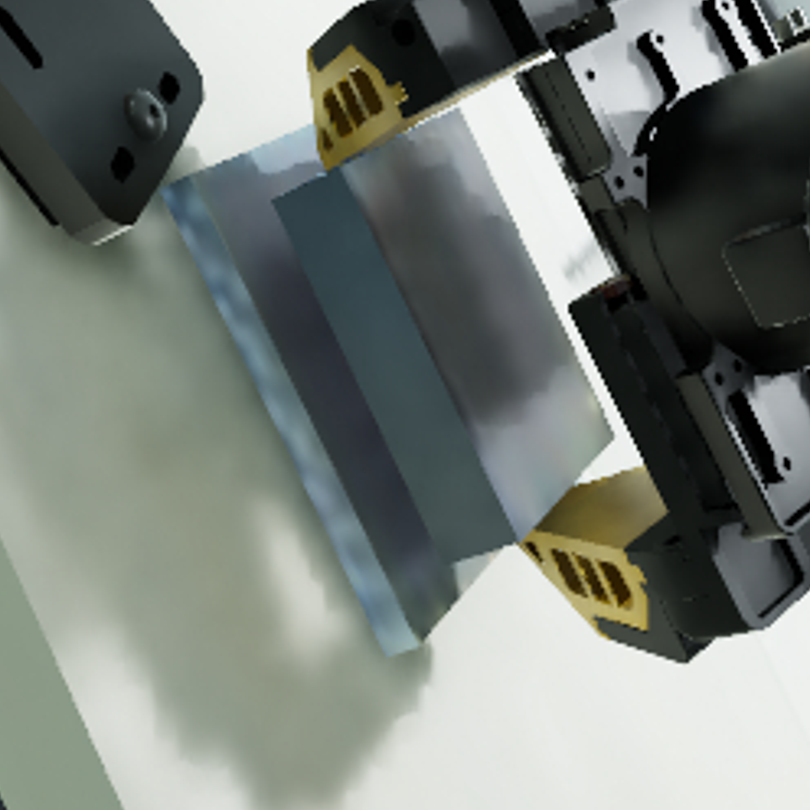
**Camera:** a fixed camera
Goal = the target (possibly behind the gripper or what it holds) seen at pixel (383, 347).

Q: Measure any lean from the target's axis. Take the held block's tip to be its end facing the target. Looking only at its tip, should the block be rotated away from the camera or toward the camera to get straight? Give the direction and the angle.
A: Toward the camera, 4°
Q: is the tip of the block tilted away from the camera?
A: yes
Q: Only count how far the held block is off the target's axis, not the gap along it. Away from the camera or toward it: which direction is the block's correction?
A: Away from the camera.
